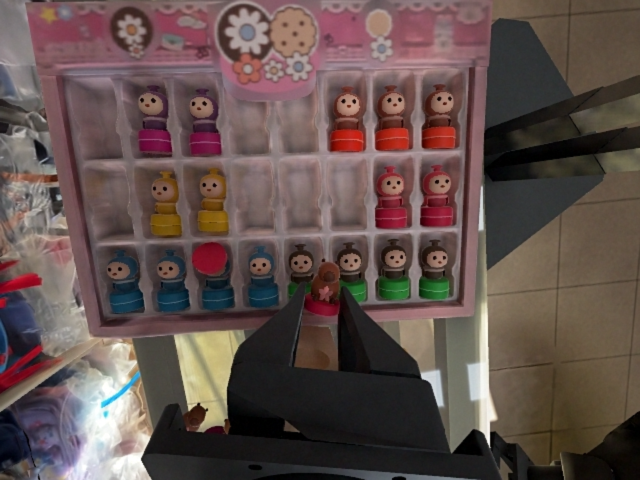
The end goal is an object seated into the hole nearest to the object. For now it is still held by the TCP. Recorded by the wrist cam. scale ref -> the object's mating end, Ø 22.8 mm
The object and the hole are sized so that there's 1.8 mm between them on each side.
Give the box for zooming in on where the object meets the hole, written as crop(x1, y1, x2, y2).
crop(220, 240, 400, 420)
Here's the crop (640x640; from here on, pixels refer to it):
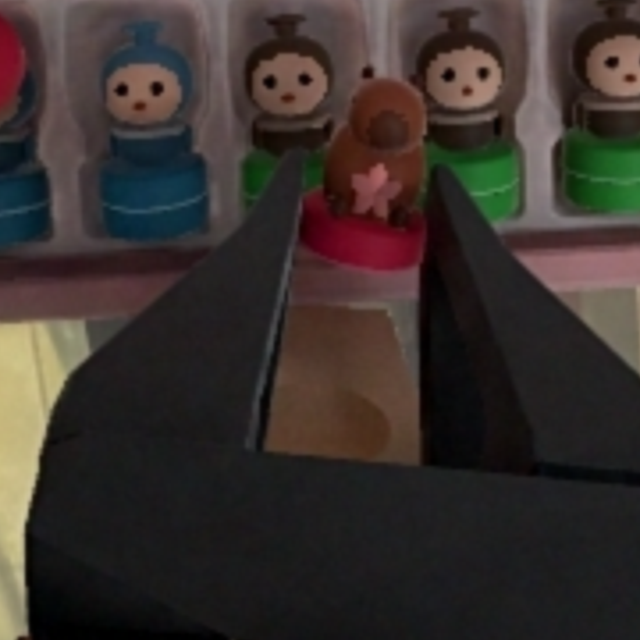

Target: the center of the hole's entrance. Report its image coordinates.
[318, 422]

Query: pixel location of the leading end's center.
[358, 243]

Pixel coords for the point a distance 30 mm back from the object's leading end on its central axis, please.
[393, 77]

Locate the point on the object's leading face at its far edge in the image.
[361, 218]

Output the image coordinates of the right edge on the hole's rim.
[391, 432]

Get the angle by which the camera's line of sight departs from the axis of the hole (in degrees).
59°

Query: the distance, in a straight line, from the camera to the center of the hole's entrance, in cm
20.0 cm

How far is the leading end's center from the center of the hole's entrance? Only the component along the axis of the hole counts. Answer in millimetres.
35.8 mm

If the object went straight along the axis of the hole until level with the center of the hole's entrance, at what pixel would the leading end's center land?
[333, 432]

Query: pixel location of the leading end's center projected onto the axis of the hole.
[342, 235]

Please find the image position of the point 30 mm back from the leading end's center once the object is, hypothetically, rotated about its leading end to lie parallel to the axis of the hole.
[380, 74]

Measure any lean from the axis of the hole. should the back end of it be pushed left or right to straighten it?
left

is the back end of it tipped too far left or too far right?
right

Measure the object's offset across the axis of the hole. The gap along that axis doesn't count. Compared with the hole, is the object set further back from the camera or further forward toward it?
Further forward

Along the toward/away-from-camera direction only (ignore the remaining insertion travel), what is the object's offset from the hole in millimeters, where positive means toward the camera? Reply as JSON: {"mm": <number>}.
{"mm": 2.5}
